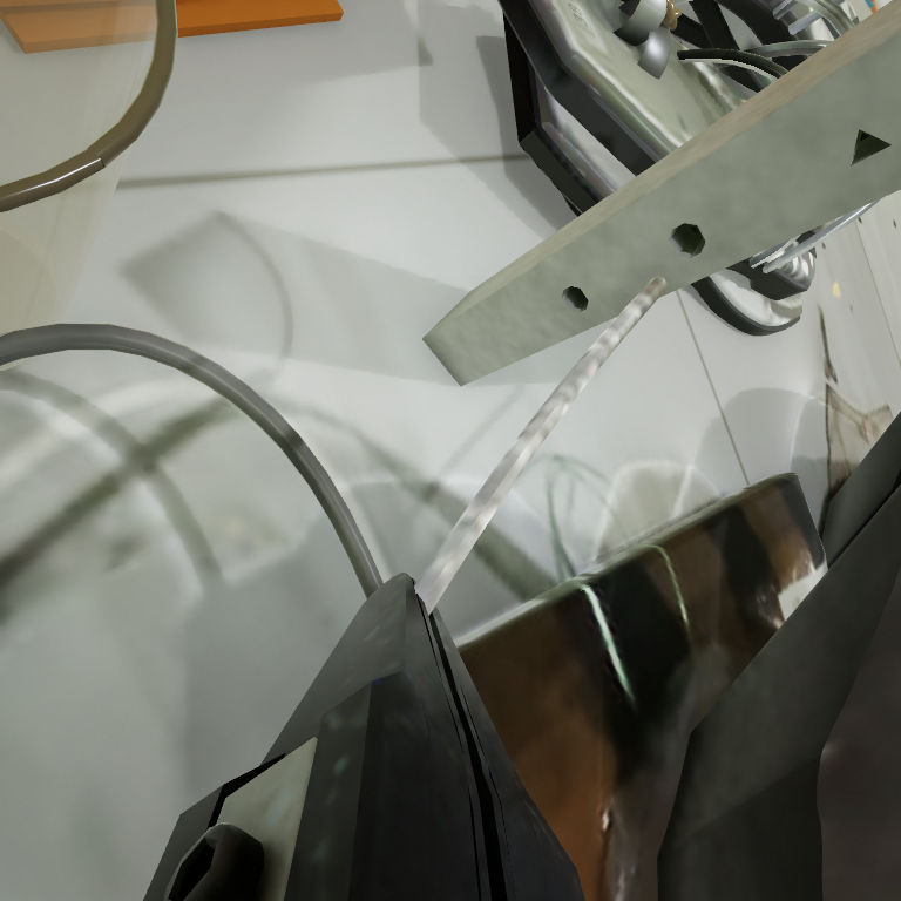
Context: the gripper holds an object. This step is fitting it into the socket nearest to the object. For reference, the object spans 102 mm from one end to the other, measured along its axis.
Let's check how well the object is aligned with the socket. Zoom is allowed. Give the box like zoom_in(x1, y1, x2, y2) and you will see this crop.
zoom_in(560, 180, 730, 350)
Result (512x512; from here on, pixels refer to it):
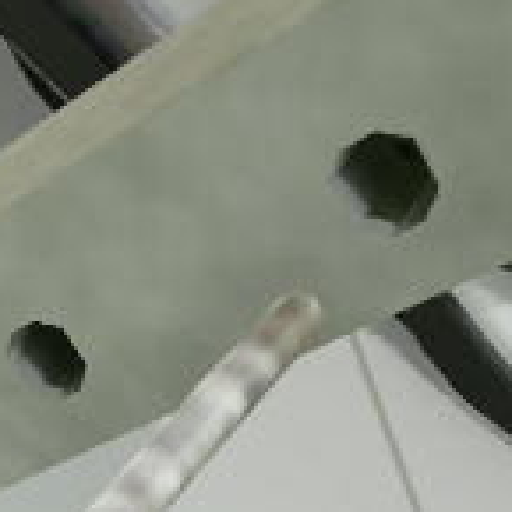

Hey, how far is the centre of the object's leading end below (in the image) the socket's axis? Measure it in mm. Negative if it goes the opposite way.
+3.5

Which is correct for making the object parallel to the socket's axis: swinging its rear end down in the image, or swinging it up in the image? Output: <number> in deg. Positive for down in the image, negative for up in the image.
-1

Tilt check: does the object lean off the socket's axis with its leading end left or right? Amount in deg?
right, 1°

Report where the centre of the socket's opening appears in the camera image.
(383, 185)

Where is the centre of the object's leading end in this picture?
(299, 313)

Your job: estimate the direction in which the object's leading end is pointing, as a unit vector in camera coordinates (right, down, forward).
[0.56, -0.67, 0.49]

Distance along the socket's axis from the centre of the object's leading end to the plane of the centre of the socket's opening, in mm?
13.2 mm

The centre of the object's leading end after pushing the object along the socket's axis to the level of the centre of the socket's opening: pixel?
(358, 225)
